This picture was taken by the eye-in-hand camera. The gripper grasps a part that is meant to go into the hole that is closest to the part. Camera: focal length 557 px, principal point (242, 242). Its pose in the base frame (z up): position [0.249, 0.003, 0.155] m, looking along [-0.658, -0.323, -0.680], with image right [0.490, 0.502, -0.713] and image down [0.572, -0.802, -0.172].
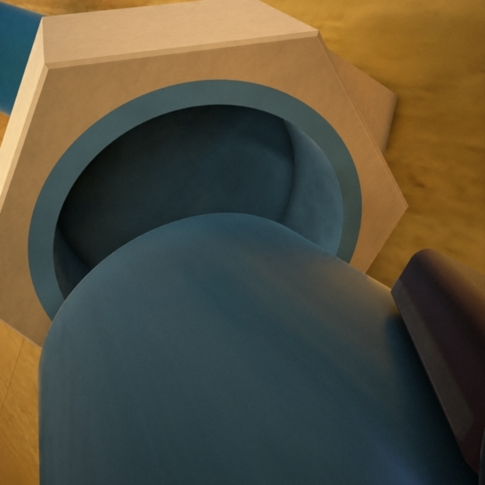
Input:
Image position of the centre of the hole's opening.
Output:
(208, 249)
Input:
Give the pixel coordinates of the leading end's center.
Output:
(193, 342)
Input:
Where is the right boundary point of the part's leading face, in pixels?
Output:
(317, 273)
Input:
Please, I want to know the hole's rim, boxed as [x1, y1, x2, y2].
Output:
[53, 105, 343, 361]
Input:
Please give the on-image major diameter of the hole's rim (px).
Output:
299 px
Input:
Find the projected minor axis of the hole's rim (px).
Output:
245 px
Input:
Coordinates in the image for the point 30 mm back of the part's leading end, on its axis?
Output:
(271, 472)
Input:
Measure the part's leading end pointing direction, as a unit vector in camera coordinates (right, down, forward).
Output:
[-0.44, -0.48, 0.76]
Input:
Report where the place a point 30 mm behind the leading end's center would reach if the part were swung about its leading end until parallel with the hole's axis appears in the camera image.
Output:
(241, 483)
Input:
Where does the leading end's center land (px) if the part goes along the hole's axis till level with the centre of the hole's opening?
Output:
(168, 270)
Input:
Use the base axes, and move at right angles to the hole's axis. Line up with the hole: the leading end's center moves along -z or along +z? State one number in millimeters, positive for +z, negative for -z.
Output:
-6
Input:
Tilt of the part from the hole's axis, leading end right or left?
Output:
left
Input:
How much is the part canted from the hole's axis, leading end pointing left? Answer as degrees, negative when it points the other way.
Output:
8.5
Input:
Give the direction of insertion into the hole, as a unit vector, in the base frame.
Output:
[-0.97, 0.00, -0.25]
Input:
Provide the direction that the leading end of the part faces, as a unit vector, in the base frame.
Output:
[-0.99, -0.08, -0.12]
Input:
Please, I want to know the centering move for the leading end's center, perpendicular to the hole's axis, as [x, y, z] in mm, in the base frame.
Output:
[1.4, 8.1, -5.6]
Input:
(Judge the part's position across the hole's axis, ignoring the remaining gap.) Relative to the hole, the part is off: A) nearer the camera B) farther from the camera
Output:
B
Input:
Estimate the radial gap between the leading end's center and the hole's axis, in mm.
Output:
10 mm
